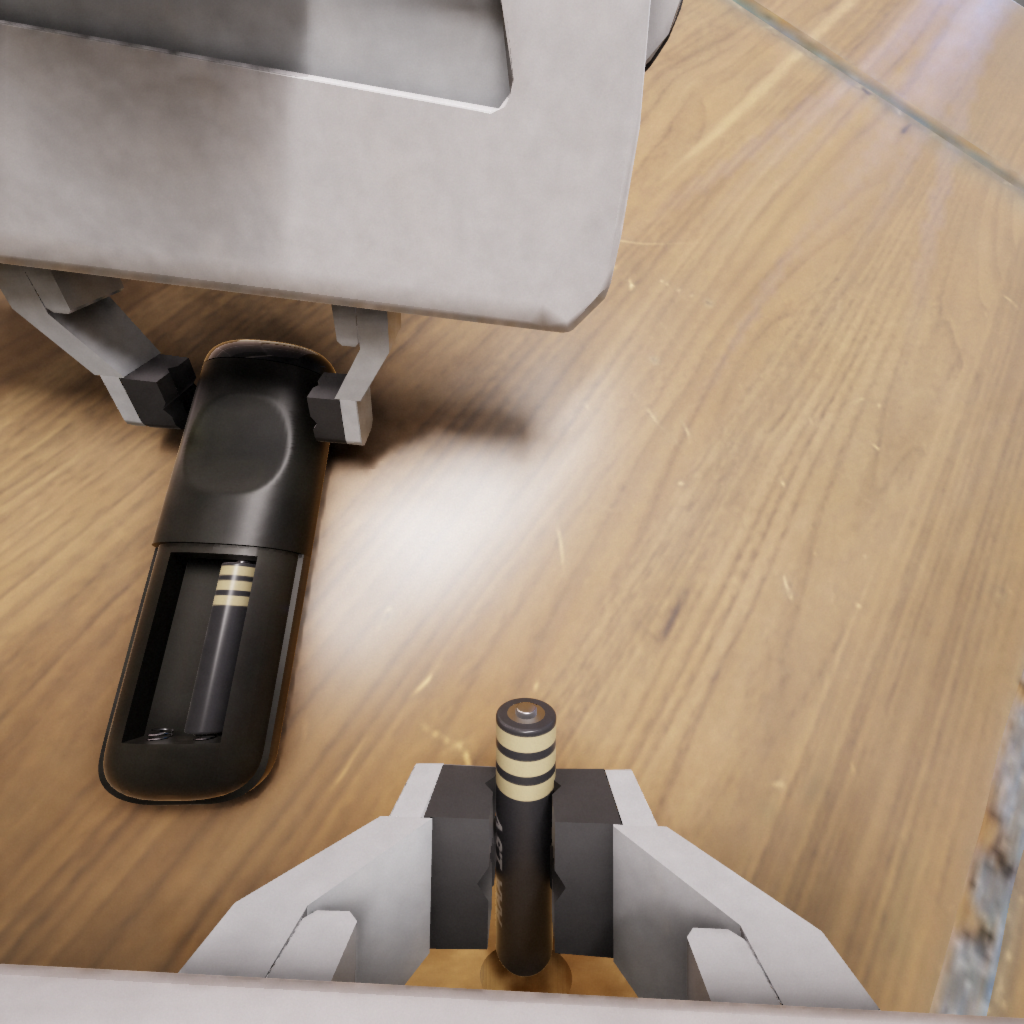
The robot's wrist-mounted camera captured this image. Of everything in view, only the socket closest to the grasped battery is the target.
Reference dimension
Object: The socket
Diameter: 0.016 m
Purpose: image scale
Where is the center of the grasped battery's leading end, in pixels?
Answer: (524, 944)
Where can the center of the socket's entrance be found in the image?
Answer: (525, 973)
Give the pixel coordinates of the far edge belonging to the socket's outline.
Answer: (525, 942)
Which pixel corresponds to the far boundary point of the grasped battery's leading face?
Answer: (524, 914)
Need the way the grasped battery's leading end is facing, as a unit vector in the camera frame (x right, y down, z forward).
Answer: [0.00, 1.00, 0.10]
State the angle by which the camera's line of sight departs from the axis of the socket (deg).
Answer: 59
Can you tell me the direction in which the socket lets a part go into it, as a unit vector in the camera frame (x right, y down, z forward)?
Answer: [-0.02, 0.96, -0.29]
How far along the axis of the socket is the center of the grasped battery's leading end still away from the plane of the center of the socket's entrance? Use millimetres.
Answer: 3.9 mm
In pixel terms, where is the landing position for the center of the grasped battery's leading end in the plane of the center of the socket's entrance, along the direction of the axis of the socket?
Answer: (523, 972)
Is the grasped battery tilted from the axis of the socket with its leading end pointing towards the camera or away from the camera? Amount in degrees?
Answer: 22° away
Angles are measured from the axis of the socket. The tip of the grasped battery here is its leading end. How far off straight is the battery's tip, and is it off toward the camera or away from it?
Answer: 22°, away from the camera
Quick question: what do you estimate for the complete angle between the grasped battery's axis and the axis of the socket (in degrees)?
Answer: 22
